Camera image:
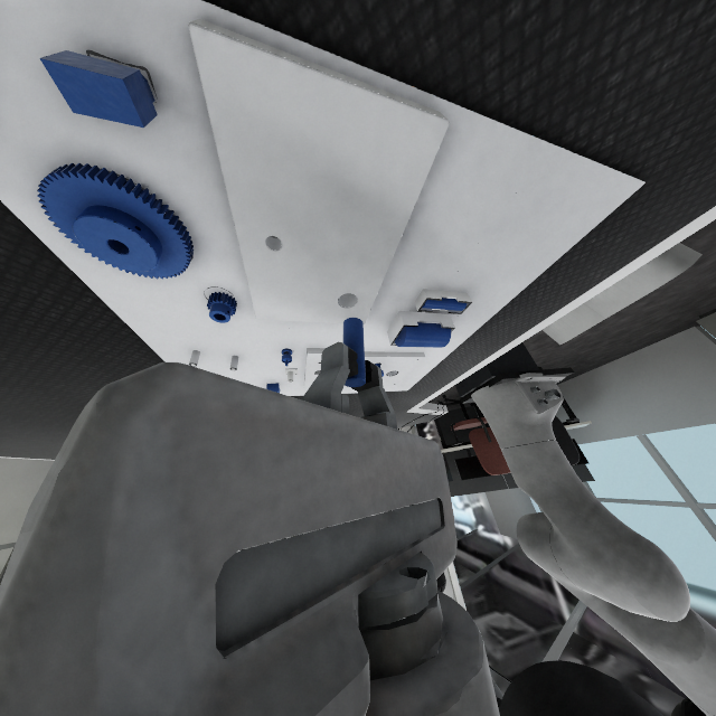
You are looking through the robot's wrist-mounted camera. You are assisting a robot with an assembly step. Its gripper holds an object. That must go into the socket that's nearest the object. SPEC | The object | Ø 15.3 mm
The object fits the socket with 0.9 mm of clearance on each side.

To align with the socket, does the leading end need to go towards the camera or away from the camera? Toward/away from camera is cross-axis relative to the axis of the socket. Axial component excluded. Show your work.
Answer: Leading end at (353, 323), socket at (347, 301)
Gap along the axis ≈ 34.9 mm
Pushed straight in, it lands at (347, 291)
Its miss has a component of 10.0 px towards the camera
Scale that way ≈ 0.86 px/mm
Offset = 10.0 / 0.86 = 11.6 mm
Answer: Away
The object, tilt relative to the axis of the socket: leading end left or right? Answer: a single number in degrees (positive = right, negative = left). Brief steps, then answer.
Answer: Leading end at (353, 323)
30 mm back along its center line: (353, 357)
If it were straight, that would be at (358, 357)
The difference has a component of 5.2 px left
At about 1.44 px/mm, that's 5.2 / 1.44 = 3.6 mm
Its back end leans asin(3.6 / 30) = 7° that way, so its leading end points right
Answer: 7
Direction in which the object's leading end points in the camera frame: [-0.02, -0.87, 0.50]
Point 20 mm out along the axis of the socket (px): (350, 318)
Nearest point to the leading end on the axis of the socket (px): (353, 332)
